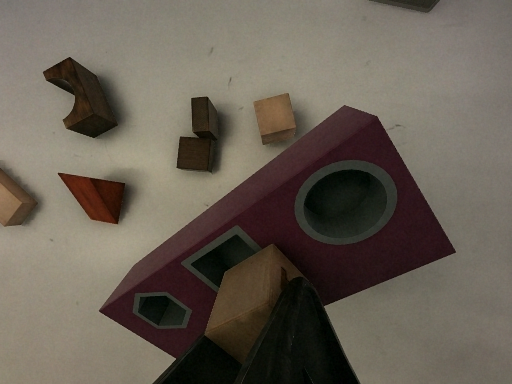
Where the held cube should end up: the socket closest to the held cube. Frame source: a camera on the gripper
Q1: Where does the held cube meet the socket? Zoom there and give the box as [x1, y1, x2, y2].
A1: [110, 130, 360, 380]
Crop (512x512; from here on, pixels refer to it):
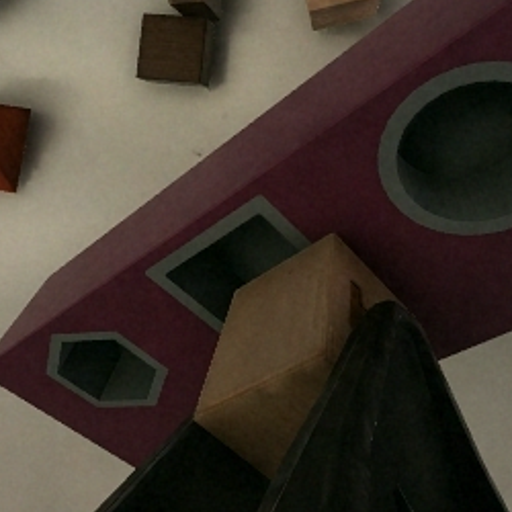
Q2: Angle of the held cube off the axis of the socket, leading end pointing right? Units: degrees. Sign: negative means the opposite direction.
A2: 2
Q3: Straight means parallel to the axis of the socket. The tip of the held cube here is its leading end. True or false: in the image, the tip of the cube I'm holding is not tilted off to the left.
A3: True
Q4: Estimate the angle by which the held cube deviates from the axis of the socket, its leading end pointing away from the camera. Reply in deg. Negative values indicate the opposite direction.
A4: 2
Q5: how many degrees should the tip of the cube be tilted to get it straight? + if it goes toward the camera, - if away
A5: +2°
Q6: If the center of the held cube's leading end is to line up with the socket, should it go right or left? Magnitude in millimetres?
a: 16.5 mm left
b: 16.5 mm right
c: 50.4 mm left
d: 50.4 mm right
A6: a
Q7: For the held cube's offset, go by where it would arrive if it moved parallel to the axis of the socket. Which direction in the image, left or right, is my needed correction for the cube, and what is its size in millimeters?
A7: Left, 16.5 mm
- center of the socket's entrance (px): [255, 286]
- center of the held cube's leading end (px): [323, 302]
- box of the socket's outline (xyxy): [163, 212, 348, 346]
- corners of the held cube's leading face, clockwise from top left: [234, 289], [333, 229], [415, 316], [314, 363]
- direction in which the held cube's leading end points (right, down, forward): [0.12, -0.42, 0.90]
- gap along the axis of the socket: 1.6 mm
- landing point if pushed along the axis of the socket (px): [323, 297]
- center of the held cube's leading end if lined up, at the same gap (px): [253, 291]
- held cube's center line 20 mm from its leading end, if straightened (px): [320, 387]
